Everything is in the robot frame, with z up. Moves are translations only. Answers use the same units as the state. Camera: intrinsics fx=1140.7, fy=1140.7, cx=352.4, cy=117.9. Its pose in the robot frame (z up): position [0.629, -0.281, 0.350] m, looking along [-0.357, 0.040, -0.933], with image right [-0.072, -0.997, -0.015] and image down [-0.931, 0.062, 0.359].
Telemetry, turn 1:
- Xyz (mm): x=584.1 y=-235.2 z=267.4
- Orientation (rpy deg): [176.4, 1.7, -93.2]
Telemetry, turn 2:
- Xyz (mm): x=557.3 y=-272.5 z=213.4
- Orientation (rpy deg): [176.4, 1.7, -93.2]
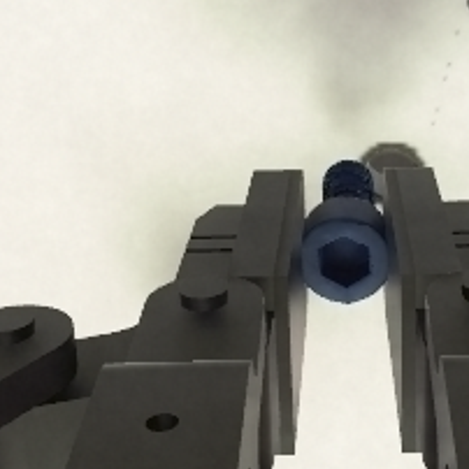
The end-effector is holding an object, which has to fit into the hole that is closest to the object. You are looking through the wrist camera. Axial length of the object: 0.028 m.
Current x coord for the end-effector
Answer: 557.3 mm

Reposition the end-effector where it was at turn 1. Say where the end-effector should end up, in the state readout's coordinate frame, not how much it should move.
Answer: x=584.1 y=-235.2 z=267.4

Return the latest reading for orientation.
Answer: [176.4, 1.7, -93.2]
